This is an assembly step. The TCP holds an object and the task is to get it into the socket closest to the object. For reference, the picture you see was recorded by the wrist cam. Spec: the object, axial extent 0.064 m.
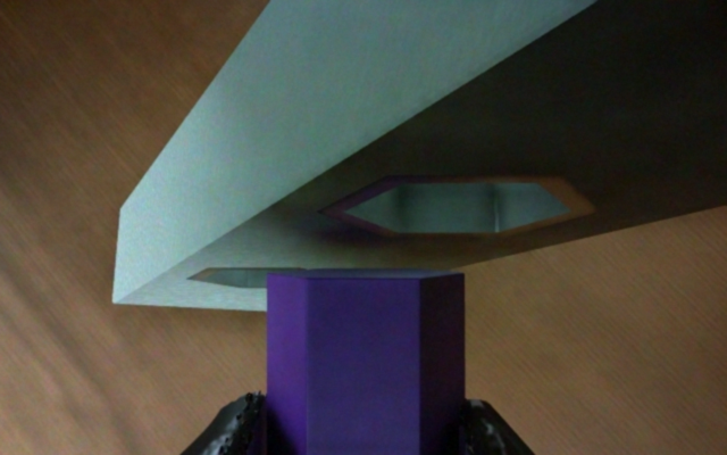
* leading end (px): x=365, y=272

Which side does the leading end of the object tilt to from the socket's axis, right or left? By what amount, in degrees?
0.6 deg right
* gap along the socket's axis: 6.7 mm
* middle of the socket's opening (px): x=457, y=211

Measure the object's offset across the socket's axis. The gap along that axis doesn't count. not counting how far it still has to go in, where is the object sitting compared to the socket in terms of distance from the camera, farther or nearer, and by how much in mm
farther, 8.3 mm

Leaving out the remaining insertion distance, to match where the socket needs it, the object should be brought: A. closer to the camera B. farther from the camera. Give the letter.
A
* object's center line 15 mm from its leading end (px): x=365, y=376
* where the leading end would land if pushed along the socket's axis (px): x=365, y=226

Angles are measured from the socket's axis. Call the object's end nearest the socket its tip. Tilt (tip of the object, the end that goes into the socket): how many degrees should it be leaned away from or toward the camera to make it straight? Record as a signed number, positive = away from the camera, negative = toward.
12.0°
